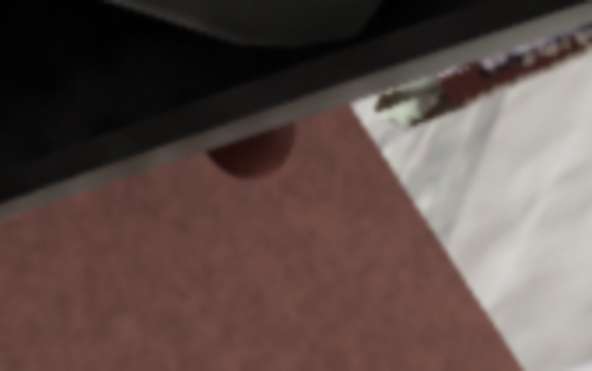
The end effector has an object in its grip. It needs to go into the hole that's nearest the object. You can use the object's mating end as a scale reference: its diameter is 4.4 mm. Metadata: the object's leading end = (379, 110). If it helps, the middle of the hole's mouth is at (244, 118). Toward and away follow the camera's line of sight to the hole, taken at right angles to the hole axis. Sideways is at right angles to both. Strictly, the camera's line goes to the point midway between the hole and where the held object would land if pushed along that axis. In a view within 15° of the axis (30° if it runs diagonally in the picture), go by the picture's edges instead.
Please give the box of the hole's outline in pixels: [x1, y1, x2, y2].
[191, 58, 295, 179]
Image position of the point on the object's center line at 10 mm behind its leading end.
(463, 73)
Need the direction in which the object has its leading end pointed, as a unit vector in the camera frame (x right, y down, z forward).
[-0.60, 0.10, 0.79]
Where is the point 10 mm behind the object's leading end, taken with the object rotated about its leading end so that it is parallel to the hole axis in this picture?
(463, 80)
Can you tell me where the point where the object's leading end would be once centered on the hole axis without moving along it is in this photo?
(356, 75)
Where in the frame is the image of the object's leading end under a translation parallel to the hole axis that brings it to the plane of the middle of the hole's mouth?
(266, 151)
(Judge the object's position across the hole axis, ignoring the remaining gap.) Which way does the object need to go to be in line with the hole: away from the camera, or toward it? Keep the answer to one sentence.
It needs to go toward the camera.
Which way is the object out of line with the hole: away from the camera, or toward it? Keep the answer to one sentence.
It is out of line away from the camera.
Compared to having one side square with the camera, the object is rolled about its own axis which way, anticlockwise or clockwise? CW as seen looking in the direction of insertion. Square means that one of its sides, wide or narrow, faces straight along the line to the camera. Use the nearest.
anticlockwise
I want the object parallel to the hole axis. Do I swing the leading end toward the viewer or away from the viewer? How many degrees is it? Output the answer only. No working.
1° away
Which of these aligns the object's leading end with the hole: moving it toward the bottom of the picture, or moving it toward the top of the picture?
up
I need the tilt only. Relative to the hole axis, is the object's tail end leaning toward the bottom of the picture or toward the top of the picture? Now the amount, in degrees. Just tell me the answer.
3° up
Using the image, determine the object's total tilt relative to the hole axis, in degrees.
3
